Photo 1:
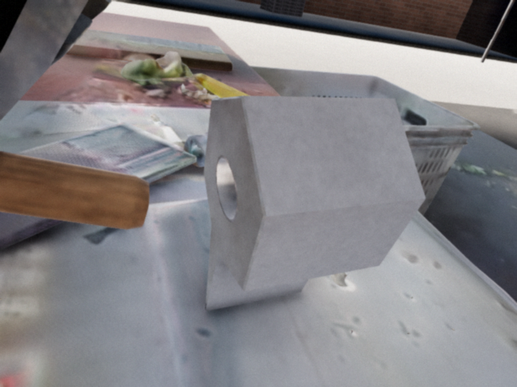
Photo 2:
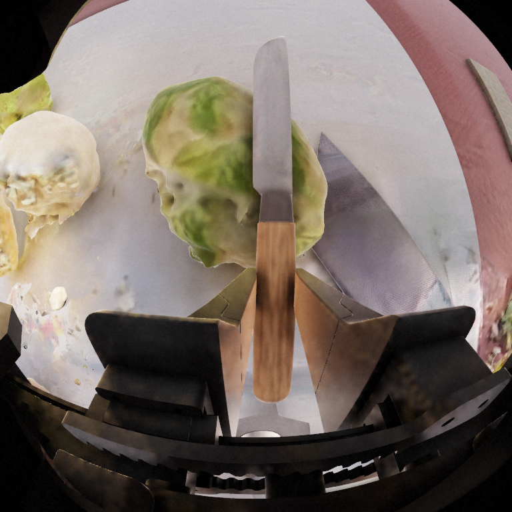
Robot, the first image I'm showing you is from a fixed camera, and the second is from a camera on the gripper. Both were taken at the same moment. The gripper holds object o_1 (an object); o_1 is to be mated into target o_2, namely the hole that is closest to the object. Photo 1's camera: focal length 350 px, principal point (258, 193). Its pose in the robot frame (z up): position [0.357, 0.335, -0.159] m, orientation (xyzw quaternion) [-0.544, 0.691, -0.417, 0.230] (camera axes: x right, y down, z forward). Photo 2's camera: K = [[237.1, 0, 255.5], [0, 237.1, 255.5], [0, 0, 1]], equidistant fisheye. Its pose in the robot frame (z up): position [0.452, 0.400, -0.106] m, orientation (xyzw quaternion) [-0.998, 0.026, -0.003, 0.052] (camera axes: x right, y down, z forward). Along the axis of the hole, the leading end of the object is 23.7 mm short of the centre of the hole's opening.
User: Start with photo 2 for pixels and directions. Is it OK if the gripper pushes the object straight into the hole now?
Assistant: No. Tilt the object's back end 5 degrees to the left and 15 degrees further from the camera, pivoting on its leading end. Move the object 8.9 mm to the left and 10.1 mm nearer to the camera. Then slide it straight in.
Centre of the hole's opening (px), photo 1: (225, 188)
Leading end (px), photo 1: (148, 204)
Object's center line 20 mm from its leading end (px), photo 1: (82, 194)
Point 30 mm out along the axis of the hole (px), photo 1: (127, 196)
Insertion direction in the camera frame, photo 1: [0.93, -0.08, 0.35]
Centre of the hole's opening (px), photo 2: (259, 439)
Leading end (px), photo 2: (271, 396)
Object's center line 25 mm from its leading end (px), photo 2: (272, 362)
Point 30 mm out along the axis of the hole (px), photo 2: (254, 397)
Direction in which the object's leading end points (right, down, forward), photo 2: [0.00, 0.99, 0.15]
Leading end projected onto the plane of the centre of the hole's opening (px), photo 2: (274, 428)
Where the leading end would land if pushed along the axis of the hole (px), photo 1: (216, 198)

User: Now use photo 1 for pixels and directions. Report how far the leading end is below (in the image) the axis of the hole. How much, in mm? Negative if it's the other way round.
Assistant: 3.3
